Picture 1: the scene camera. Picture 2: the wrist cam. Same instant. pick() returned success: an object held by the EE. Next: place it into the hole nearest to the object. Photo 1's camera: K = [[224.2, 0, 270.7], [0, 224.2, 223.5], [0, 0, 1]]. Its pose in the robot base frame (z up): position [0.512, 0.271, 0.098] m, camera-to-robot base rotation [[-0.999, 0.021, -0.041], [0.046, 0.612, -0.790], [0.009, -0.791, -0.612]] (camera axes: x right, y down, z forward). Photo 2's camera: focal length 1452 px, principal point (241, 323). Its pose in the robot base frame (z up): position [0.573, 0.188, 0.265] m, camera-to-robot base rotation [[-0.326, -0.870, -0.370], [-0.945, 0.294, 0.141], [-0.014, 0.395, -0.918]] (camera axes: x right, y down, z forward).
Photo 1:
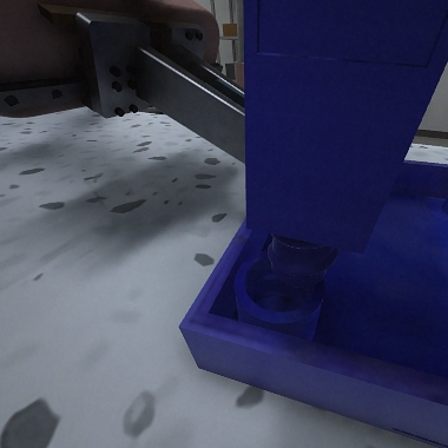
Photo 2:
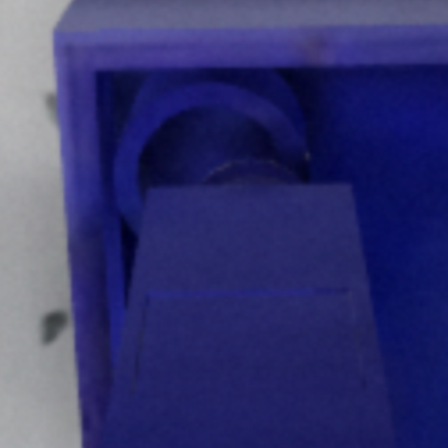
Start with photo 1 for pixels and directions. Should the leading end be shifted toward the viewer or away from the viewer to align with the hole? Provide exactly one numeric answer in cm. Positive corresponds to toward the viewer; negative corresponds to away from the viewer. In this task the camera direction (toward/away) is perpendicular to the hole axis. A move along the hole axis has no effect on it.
0.59
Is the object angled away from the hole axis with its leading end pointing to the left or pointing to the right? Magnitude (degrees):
3 degrees left
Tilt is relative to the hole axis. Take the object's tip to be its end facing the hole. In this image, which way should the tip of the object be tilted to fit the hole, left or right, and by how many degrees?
Right, 3 degrees
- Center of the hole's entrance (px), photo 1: (279, 280)
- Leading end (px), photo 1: (298, 265)
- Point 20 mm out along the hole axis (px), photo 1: (281, 238)
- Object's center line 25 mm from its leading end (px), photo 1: (309, 210)
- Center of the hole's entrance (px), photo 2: (211, 178)
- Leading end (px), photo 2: (252, 215)
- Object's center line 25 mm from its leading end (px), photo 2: (252, 276)
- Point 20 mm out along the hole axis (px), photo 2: (207, 218)
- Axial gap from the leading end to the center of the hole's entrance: 0.24 cm
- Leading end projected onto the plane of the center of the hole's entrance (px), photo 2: (252, 210)
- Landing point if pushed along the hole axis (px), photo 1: (297, 269)
